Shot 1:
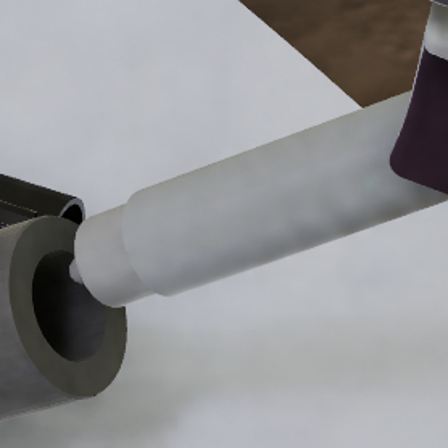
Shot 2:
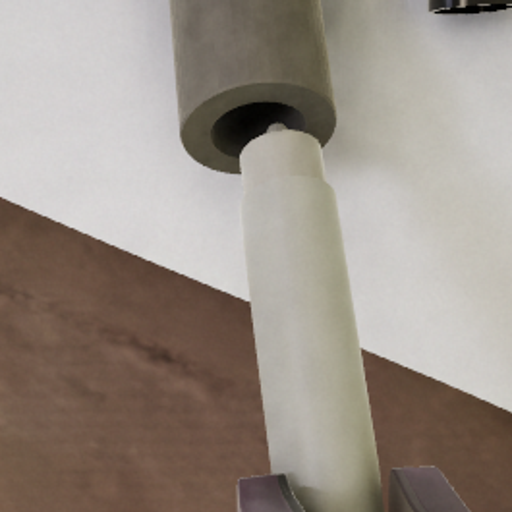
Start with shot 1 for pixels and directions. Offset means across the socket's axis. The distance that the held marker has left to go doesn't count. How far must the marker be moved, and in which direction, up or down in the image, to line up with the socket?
4 mm down

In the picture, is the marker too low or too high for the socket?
It's too high in the picture.

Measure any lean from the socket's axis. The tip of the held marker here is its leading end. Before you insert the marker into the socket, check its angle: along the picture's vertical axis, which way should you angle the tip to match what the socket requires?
Up

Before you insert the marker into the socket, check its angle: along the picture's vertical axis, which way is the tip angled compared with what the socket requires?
Down

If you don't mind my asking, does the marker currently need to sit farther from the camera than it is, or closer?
closer
